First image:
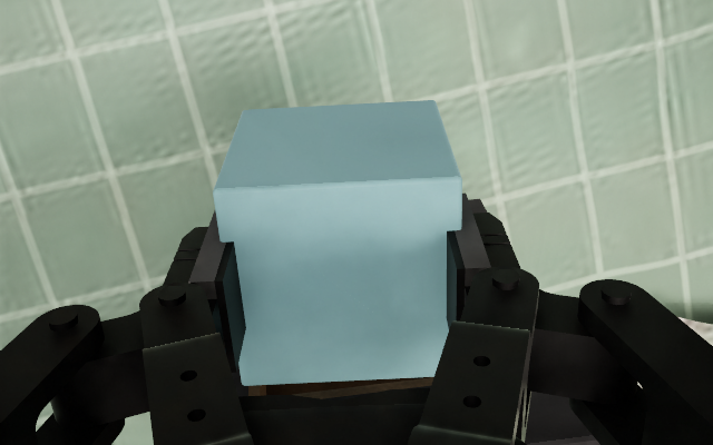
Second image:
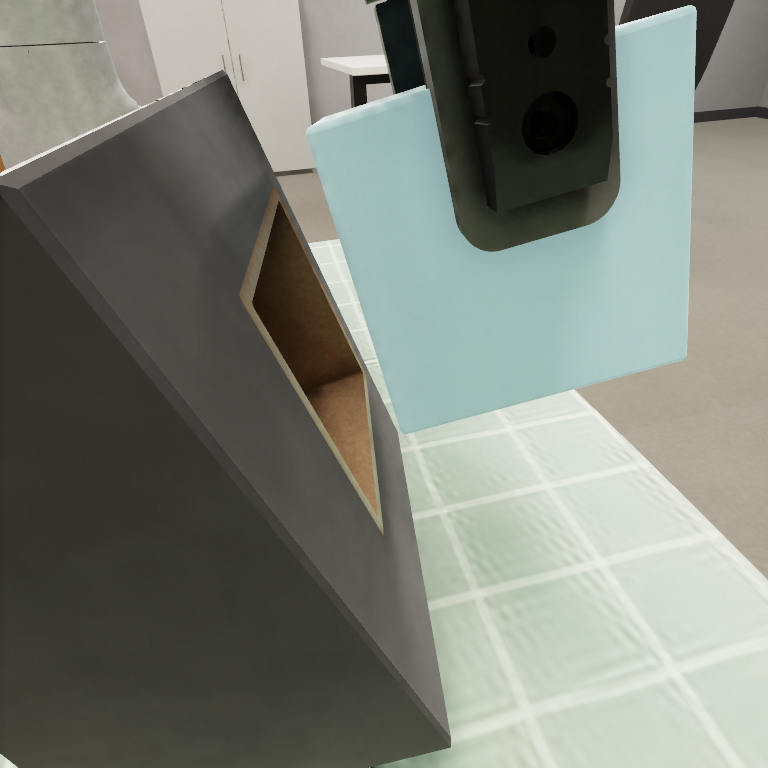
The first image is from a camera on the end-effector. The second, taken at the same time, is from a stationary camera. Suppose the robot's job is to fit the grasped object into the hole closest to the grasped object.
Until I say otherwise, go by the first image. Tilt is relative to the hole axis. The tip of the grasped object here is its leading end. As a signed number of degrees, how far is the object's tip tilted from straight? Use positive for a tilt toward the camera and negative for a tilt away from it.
+5°
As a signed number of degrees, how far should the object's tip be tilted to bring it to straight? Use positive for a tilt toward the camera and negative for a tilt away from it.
-5°
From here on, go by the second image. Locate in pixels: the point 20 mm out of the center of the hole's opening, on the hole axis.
[412, 317]
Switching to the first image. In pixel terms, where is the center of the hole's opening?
[348, 321]
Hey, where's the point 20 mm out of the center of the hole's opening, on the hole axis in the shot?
[345, 265]
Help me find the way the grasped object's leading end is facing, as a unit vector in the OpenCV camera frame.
[0.05, 0.89, 0.46]
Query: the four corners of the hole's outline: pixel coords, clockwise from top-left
[255, 278], [418, 260], [459, 374], [259, 398]
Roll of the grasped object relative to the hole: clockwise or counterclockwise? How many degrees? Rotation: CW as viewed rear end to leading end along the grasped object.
Clockwise, 7°
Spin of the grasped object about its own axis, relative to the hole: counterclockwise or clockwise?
Clockwise
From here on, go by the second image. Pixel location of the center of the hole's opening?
[325, 349]
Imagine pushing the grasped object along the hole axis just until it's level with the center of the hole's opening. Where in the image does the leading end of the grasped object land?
[294, 286]
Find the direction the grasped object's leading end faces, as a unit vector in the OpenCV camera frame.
[-0.96, 0.27, 0.07]
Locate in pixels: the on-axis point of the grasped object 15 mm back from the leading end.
[430, 240]
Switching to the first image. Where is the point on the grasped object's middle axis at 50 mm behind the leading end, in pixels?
[338, 142]
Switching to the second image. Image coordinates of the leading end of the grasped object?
[357, 262]
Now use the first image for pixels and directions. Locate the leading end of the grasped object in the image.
[349, 319]
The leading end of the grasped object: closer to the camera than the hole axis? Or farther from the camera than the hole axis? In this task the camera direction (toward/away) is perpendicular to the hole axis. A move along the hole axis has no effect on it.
Closer
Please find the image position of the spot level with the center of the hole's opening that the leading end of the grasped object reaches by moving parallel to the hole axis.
[351, 358]
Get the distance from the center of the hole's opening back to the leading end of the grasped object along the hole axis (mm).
13.7 mm
